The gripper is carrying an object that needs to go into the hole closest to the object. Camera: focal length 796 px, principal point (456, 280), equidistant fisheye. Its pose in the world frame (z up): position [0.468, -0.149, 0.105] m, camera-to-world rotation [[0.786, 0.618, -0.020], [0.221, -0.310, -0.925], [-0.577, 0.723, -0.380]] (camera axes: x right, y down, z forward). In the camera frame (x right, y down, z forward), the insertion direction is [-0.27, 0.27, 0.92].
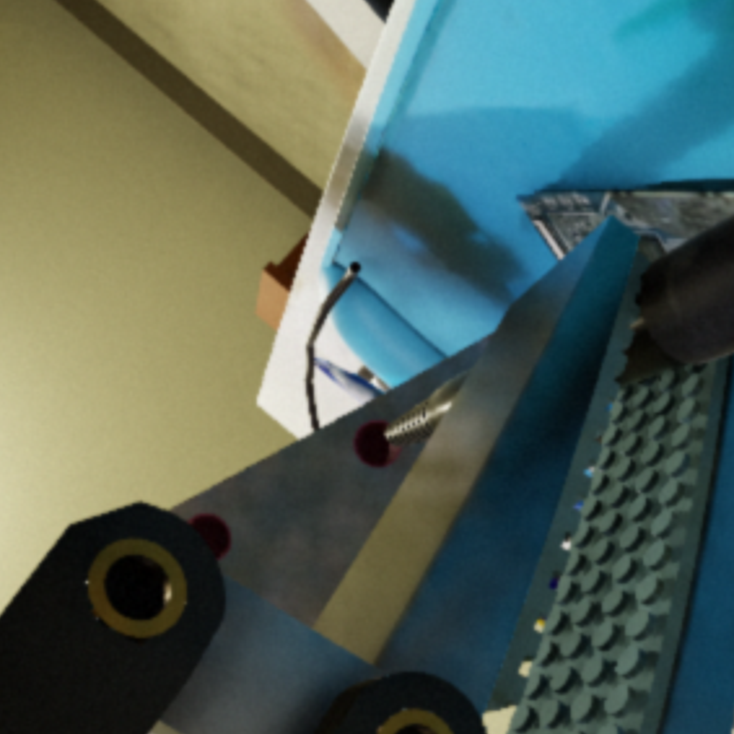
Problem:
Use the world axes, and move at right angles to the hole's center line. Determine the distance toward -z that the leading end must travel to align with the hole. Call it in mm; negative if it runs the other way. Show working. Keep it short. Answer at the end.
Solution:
Move to the right ≈ -1.4 mm, along [0.80, -0.05, -0.60]
Move toward the bottom of the picture ≈ 0.8 mm, along [0.60, -0.03, 0.80]
z: -1.4 × -0.6 + 0.8 × 0.8 = 1.5 mm
Answer: -1.5
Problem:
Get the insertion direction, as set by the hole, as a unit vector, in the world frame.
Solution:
[-0.06, -1.00, 0.00]
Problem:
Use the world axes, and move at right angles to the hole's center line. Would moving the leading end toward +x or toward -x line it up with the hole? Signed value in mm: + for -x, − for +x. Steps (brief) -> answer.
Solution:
Move to the right ≈ -1.4 mm, along [0.80, -0.05, -0.60]
Move toward the bottom of the picture ≈ 0.8 mm, along [0.60, -0.03, 0.80]
x: -1.4 × 0.8 + 0.8 × 0.6 = -0.6 mm
Answer: 0.6
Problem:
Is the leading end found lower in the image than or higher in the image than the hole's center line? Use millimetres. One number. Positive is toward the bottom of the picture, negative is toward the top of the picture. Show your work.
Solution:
Leading end at (396, 434), hole at (377, 443)
Gap along the axis ≈ 18.7 mm
Pushed straight in, it lands at (382, 440)
Its miss has a component of 3.0 px toward the top of the picture
Scale that way ≈ 3.69 px/mm
Offset = 3.0 / 3.69 = 0.8 mm
Answer: -0.8
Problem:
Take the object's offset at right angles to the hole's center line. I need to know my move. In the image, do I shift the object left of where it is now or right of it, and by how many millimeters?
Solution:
Left of it, 1.4 mm
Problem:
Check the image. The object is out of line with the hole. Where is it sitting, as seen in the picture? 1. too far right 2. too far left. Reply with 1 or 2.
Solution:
1
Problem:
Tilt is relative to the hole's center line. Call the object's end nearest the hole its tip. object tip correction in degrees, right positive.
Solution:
7
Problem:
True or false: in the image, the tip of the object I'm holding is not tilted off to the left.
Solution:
False
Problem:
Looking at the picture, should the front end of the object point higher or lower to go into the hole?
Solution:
higher
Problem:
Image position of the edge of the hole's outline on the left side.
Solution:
(355, 442)
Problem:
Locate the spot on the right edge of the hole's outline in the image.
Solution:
(399, 444)
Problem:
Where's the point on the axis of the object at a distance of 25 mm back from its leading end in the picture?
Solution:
(431, 419)
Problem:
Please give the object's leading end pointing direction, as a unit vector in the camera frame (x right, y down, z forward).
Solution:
[-0.38, 0.31, 0.87]
